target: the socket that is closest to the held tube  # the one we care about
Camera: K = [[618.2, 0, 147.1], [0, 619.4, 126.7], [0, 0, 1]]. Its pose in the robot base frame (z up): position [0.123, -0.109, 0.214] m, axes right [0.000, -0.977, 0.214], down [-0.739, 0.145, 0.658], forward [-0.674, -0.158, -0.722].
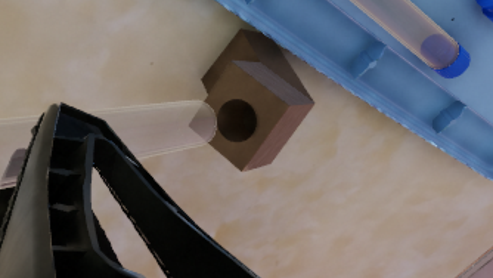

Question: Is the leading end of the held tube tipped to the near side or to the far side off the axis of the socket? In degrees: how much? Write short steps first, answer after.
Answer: If it were straight, the held tube would be seen about 28° from end-on
It's seen about 28° from end-on
Its rear end leans 28 - 28 = 0°
Answer: 0°
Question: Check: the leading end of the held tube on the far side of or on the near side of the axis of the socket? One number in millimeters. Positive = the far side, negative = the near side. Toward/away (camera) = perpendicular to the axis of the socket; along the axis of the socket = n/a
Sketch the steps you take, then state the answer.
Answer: Leading end at (196,123), socket at (236,120)
Gap along the axis ≈ 28.2 mm
Pushed straight in, it lands at (232,118)
Its miss has a component of 4.1 px to the far side
Scale that way ≈ 2.51 px/mm
Offset = 4.1 / 2.51 = 1.6 mm
Answer: 1.6
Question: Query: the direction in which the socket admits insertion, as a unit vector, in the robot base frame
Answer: [-0.52, -0.66, -0.53]
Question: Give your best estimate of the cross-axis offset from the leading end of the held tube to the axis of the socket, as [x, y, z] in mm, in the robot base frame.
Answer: [0.1, -1.2, 1.4]
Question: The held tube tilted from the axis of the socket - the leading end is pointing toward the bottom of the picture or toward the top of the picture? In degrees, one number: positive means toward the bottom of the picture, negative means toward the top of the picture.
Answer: -1
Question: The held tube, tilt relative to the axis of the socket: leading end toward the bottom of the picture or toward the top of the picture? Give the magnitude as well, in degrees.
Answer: 1° up
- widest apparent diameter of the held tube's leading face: 46 px
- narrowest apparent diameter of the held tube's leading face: 41 px
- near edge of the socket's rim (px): (256,118)
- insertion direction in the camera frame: [0.53, -0.06, 0.84]
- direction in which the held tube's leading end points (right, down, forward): [0.53, -0.08, 0.84]
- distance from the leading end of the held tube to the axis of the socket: 1.8 mm
